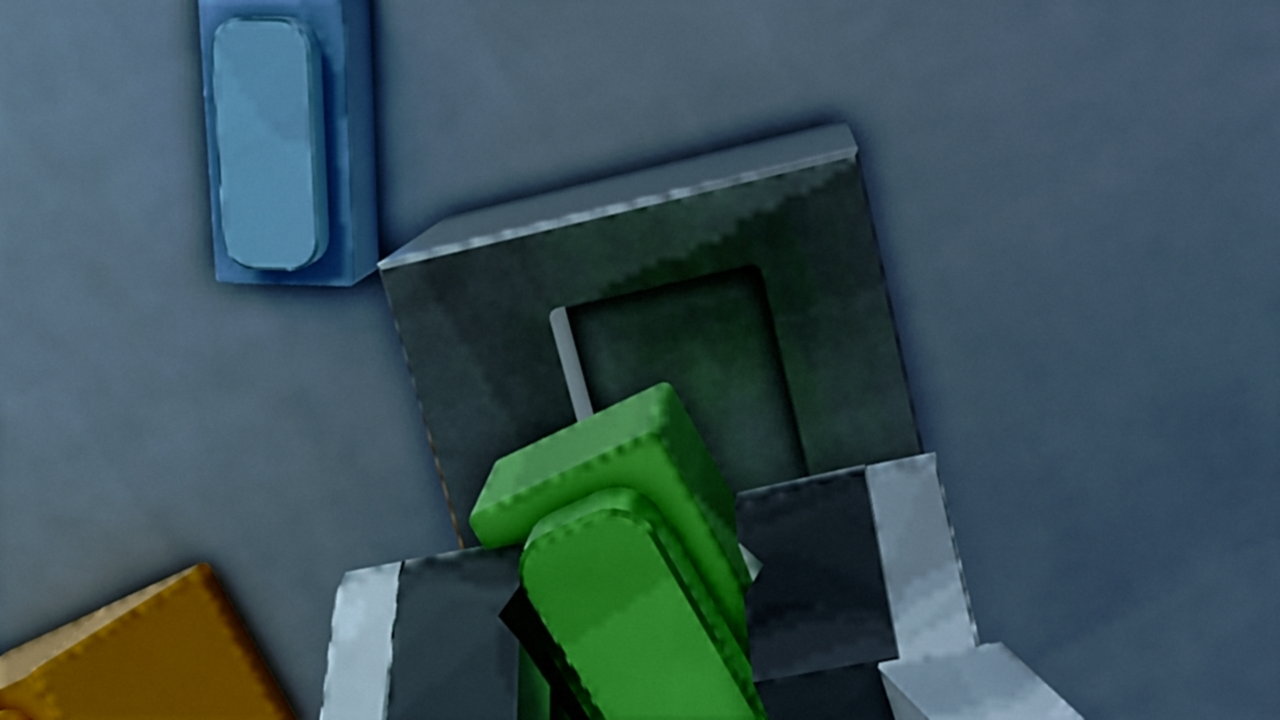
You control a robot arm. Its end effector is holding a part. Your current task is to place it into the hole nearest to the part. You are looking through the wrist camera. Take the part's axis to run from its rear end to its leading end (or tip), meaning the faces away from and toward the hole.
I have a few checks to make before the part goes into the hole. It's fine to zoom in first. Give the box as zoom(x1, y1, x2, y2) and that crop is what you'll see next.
zoom(430, 20, 1130, 720)
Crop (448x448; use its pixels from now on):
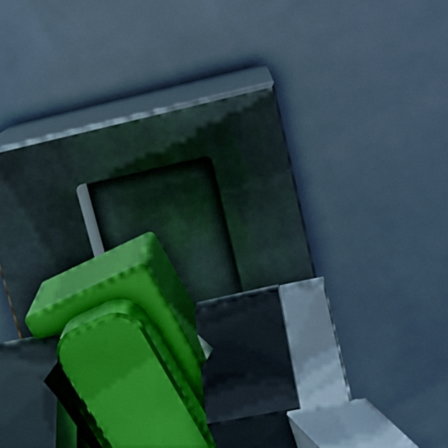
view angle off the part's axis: 28.5°

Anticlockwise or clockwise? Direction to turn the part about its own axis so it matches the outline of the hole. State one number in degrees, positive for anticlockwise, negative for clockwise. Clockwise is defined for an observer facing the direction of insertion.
-13.8

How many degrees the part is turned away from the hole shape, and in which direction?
13.8° counterclockwise

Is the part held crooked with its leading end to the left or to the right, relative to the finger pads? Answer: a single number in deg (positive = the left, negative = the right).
-0.6

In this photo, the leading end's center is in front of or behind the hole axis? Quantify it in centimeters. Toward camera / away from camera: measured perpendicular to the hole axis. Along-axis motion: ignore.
0.19 cm behind
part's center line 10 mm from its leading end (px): (148, 402)
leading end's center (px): (155, 361)
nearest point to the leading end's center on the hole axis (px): (158, 348)

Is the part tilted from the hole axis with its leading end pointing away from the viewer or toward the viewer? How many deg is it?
5.3° toward

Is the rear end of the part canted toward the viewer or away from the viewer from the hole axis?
away
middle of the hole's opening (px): (171, 284)
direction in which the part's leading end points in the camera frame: [0.11, -0.33, 0.94]
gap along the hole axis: 2.57 cm
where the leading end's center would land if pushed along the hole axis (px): (168, 296)

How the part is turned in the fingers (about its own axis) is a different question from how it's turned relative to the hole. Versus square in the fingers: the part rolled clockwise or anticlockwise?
anticlockwise
